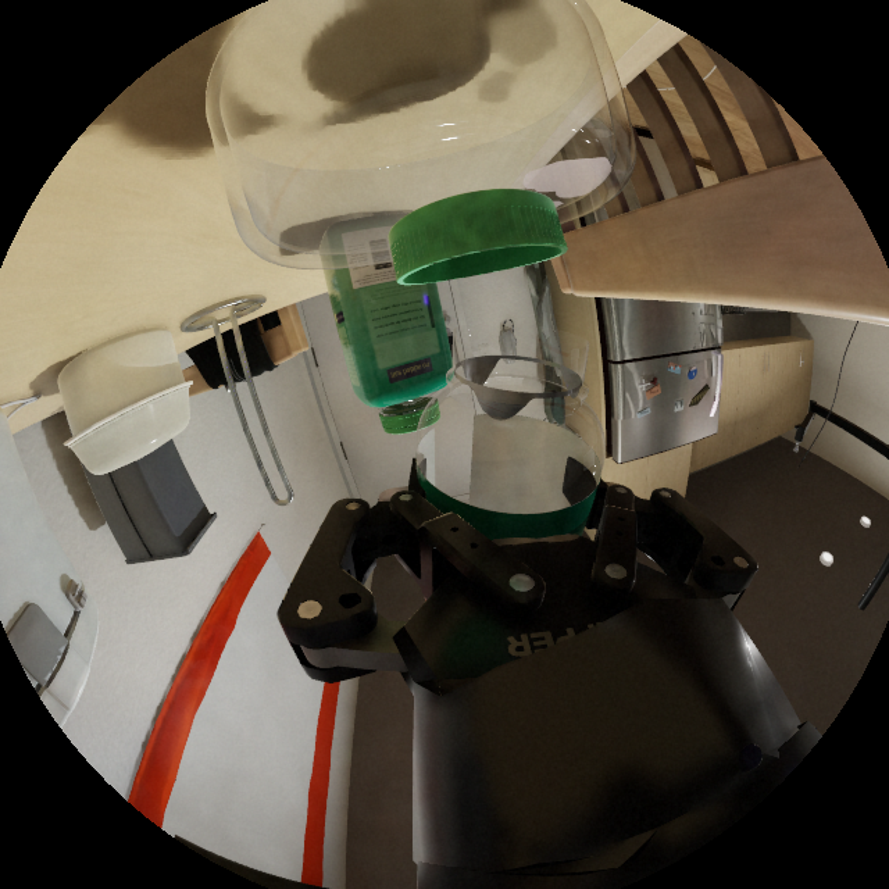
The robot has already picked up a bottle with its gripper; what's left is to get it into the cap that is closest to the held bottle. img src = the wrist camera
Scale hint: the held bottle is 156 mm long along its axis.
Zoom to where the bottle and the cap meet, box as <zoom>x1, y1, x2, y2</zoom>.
<zoom>330, 150, 760, 580</zoom>
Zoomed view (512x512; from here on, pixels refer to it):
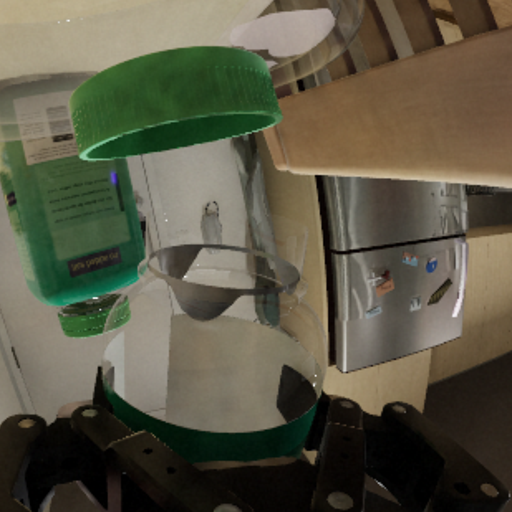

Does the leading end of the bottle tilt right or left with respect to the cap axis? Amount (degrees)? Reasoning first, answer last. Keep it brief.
Leading end at (227, 217)
50 mm back along its center line: (214, 357)
If it were straight, that would be at (246, 363)
The difference has a component of 31.8 px left
At about 2.82 px/mm, that's 31.8 / 2.82 = 11.3 mm
Its tail end leans asin(11.3 / 50) = 13° that way, so its leading end points right
Final answer: 13 deg right

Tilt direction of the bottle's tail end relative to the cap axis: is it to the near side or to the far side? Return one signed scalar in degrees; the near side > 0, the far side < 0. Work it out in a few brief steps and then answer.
If it were straight, the bottle would be seen about 95° from end-on
It's seen about 99° from end-on
Its tail end leans 99 - 95 = 4° to the far side, so its leading end points to the near side
Final answer: -4
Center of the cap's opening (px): (180, 135)
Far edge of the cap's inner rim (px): (185, 144)
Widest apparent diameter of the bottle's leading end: 163 px
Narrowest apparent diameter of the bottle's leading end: 27 px
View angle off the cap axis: 82 deg
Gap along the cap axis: 27.1 mm
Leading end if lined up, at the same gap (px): (198, 224)
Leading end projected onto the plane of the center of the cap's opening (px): (211, 132)
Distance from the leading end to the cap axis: 10.9 mm
